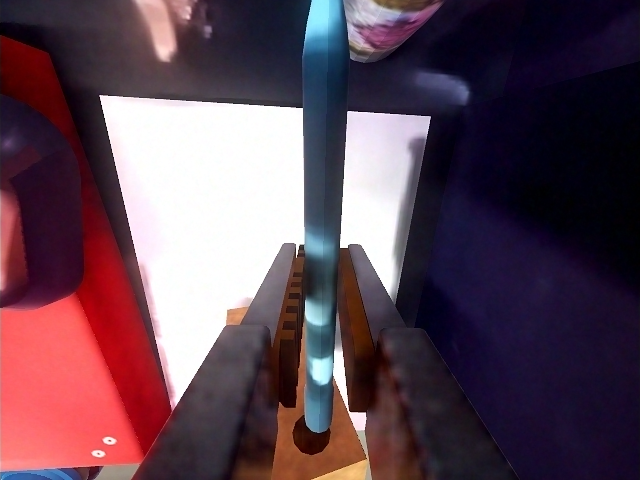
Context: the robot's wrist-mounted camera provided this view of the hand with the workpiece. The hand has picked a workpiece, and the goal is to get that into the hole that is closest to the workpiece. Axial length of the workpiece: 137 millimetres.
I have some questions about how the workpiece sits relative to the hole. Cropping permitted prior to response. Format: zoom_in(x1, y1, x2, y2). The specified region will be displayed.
zoom_in(250, 300, 430, 480)
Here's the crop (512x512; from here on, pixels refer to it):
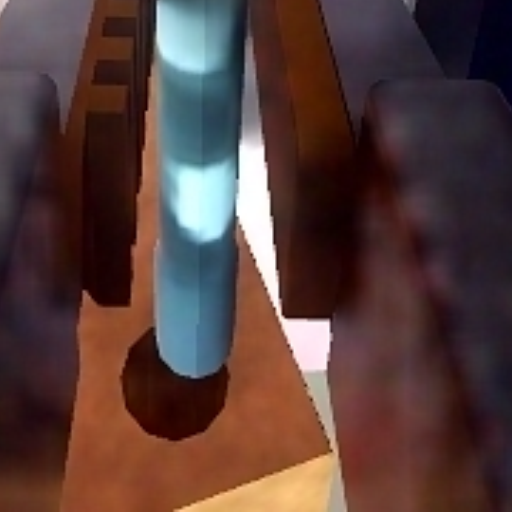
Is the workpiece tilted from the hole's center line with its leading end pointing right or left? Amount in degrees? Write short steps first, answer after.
Leading end at [194, 339]
50 mm back along its center line: [200, 67]
If it were straight, that would be at [208, 52]
The difference has a component of 7.6 px left
At about 8.65 px/mm, that's 7.6 / 8.65 = 0.9 mm
Its back end leans asin(0.9 / 50) = 1° that way, so its leading end points right
=> Right, 1°
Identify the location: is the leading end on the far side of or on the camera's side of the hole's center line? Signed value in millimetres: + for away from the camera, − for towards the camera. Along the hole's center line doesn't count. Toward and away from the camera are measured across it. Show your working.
Leading end at [194, 339], hole at [175, 376]
Gap along the axis ≈ 12.1 mm
Pushed straight in, it lands at [192, 394]
Its miss has a component of 17.0 px towards the camera
Scale that way ≈ 7.39 px/mm
Offset = 17.0 / 7.39 = 2.3 mm
=> -2.3
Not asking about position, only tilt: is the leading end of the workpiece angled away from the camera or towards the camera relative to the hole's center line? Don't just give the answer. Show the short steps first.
If it were straight, the workpiece would be seen about 33° from end-on
It's seen about 30° from end-on
Its back end leans 33 - 30 = 3° towards the camera, so its leading end points away from the camera
=> Away
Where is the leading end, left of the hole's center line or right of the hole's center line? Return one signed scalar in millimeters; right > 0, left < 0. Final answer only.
2.7
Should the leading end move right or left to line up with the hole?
Left
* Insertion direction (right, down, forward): [-0.03, 0.94, 0.35]
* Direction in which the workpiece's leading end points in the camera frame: [-0.02, 0.92, 0.40]
